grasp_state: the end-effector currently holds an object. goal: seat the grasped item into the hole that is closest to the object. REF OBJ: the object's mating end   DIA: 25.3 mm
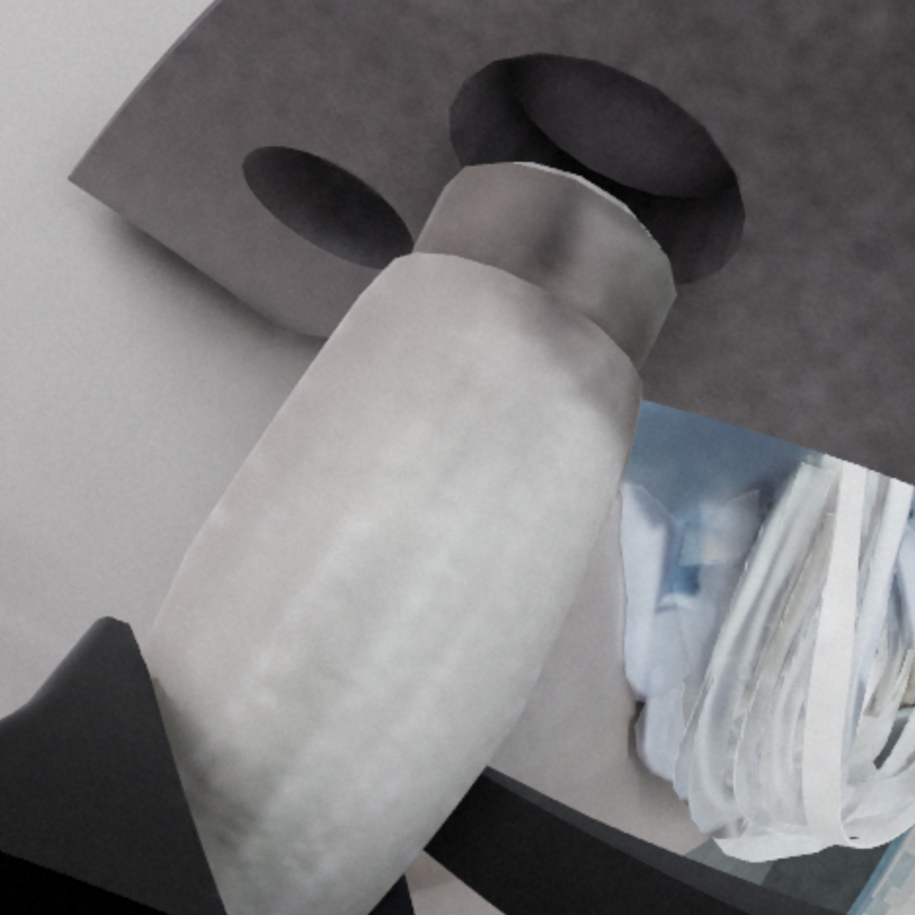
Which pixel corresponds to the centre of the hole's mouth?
(590, 183)
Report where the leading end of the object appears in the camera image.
(565, 231)
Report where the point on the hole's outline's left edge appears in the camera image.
(448, 115)
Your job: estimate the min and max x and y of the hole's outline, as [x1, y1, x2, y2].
[449, 54, 744, 285]
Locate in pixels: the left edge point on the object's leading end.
(459, 180)
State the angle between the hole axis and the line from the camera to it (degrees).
50
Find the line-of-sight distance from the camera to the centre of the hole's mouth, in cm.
5.9 cm
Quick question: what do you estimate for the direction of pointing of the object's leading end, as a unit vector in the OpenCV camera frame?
[0.47, -0.88, -0.09]
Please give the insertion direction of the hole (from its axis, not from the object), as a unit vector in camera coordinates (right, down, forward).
[0.50, -0.86, -0.02]
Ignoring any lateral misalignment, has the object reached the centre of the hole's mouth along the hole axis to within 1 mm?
No
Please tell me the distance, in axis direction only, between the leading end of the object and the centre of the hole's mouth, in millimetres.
5
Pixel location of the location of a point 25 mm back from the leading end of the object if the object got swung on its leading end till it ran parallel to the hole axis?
(439, 464)
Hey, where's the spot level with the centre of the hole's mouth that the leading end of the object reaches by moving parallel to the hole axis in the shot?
(585, 193)
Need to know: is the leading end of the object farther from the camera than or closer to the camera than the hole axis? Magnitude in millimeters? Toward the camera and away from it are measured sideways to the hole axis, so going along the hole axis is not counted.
2 mm farther
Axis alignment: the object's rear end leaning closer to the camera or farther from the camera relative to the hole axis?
Farther
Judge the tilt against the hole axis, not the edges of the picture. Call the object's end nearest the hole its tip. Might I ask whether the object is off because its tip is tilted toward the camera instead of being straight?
Yes
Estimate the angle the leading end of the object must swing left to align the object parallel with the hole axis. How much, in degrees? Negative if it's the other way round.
-1
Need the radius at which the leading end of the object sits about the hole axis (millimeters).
2
